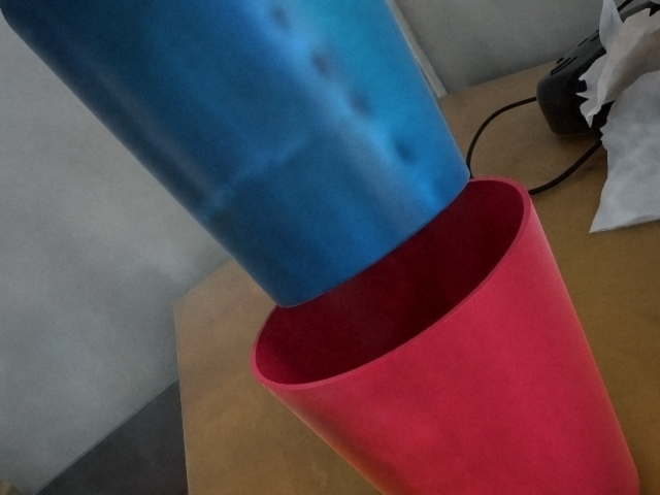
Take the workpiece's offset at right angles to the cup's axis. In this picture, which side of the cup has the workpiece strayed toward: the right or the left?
It has strayed toward the right.
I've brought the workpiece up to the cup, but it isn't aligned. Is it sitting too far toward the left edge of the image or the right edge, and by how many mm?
The right edge, 3.1 mm
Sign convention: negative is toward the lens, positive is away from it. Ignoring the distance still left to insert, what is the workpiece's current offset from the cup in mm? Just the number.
4.4
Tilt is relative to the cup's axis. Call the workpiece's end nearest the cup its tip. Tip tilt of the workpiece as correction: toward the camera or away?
As correction, the tip should be tilted 9° away from the camera.
